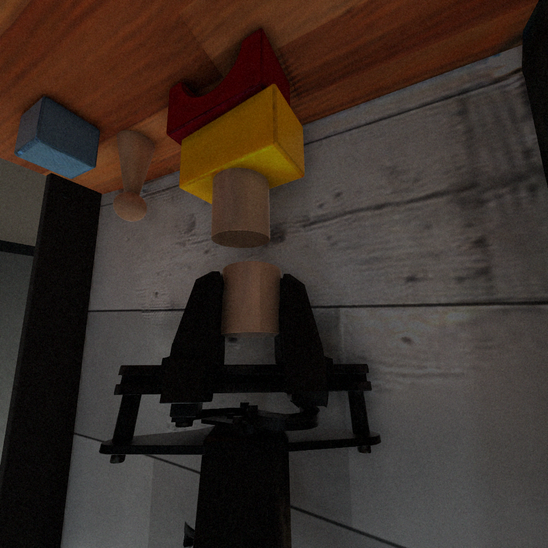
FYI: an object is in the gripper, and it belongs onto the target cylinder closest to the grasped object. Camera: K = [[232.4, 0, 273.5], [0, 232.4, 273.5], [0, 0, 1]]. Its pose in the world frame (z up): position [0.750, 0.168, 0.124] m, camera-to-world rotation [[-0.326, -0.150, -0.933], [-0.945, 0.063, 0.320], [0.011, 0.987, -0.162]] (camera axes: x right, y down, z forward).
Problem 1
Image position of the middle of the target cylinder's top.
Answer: [241, 240]
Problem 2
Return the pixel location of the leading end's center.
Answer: [252, 272]
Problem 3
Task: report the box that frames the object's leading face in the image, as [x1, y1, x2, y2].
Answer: [222, 260, 281, 280]
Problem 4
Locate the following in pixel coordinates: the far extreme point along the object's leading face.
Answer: [251, 280]
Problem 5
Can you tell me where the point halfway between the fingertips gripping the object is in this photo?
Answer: [252, 282]
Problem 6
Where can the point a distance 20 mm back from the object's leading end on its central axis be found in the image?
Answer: [251, 312]
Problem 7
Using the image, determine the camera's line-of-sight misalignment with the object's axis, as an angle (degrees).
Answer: 70
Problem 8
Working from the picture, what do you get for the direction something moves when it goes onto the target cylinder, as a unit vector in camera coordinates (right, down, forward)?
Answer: [-0.01, -0.99, 0.16]
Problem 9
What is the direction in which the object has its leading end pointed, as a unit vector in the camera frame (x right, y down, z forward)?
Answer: [-0.02, -0.94, 0.33]
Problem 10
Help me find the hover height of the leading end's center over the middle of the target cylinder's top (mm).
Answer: 15
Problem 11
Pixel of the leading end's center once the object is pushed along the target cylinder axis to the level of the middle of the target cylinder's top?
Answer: [252, 242]
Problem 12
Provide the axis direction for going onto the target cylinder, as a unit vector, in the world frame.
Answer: [0.00, 0.00, -1.00]
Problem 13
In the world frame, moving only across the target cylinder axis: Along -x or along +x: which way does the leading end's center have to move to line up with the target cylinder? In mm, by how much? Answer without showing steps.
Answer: 4 mm +x
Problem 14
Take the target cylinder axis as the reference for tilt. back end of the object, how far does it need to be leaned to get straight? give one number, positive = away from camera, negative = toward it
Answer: +10°
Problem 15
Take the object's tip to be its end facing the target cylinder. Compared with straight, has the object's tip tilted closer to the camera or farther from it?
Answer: Farther from the camera.
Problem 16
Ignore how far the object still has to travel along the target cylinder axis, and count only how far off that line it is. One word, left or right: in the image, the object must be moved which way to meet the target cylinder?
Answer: left
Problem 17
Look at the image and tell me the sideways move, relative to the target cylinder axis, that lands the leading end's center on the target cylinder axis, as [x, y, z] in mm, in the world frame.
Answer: [4.3, 4.1, 0.0]
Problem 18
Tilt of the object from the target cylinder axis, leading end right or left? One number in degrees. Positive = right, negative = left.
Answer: 1
